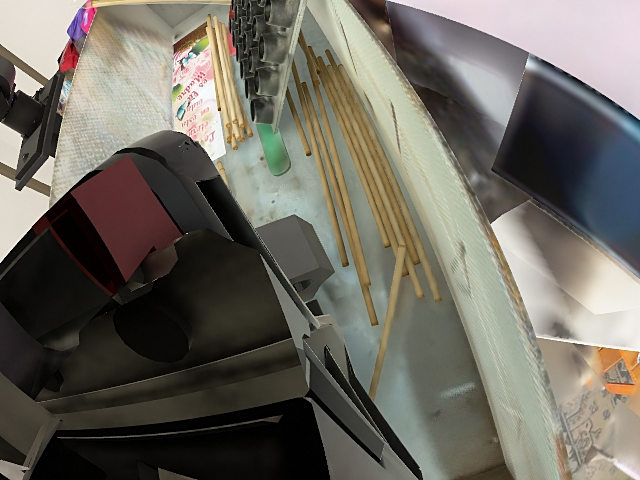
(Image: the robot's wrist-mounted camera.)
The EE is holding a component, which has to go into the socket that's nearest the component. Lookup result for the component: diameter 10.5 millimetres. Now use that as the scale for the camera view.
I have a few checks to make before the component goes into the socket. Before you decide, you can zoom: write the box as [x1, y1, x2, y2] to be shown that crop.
[250, 250, 350, 350]
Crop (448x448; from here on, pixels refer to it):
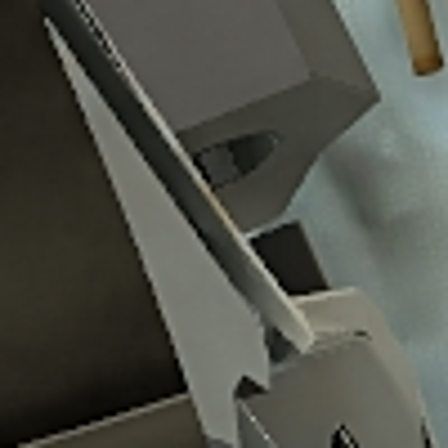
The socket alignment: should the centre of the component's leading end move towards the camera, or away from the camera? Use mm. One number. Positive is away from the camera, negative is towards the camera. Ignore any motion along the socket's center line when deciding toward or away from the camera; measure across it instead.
-9
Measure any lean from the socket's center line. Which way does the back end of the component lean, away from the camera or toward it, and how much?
Away from the camera, 8 degrees.
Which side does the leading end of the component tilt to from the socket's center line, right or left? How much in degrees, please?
0 degrees
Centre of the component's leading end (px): (250, 243)
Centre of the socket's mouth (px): (214, 168)
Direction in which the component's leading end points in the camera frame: [-0.42, -0.88, 0.23]
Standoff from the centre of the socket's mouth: 6 mm
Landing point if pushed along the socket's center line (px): (226, 190)
